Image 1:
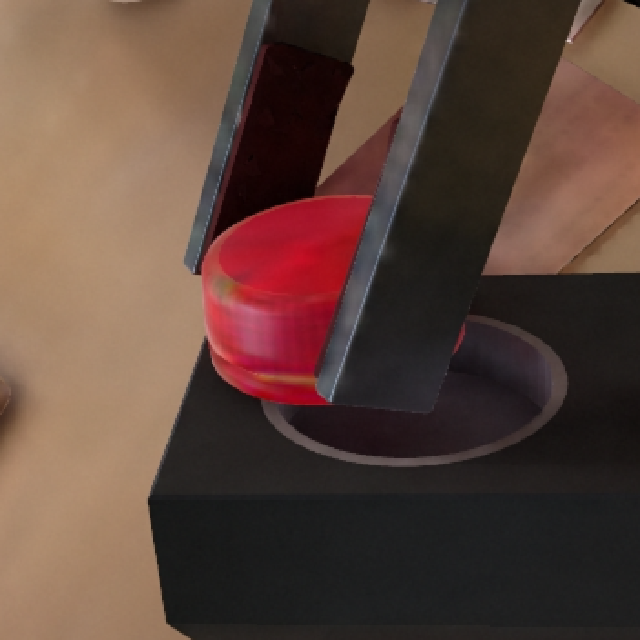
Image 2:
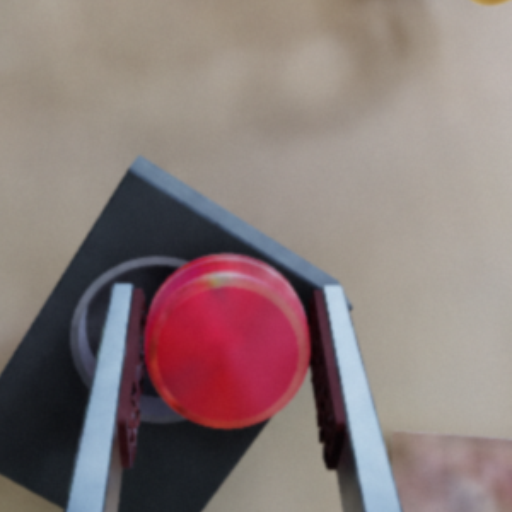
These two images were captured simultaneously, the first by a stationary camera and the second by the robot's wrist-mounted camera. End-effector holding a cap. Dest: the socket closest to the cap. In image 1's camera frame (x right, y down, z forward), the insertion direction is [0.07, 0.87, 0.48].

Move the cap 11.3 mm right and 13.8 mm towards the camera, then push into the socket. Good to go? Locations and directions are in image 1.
No. Tilt the cap's tail end 3° right, pivoting on its leading end. Then make that move, and slide it straight in.
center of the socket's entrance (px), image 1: (412, 381)
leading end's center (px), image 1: (337, 338)
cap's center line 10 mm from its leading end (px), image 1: (330, 283)
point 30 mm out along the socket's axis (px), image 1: (403, 202)
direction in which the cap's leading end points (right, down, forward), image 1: [0.12, 0.86, 0.49]
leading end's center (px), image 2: (226, 330)
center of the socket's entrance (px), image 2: (159, 342)
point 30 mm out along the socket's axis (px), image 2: (148, 397)
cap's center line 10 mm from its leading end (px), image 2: (226, 344)
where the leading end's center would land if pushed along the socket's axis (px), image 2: (226, 328)
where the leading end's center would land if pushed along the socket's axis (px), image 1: (337, 343)
